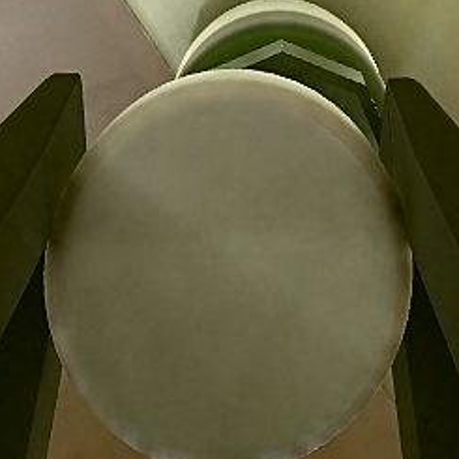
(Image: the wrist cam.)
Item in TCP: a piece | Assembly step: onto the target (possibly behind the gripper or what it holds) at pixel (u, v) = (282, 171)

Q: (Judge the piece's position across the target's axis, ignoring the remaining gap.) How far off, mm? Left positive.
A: 5 mm

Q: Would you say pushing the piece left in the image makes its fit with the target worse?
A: Yes

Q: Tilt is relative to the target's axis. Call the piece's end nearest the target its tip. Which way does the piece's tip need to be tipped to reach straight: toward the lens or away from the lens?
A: Toward the lens, by 9°.

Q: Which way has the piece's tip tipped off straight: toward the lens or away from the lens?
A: Away from the lens, by 9°.

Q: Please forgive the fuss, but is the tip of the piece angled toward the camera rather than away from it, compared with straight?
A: No
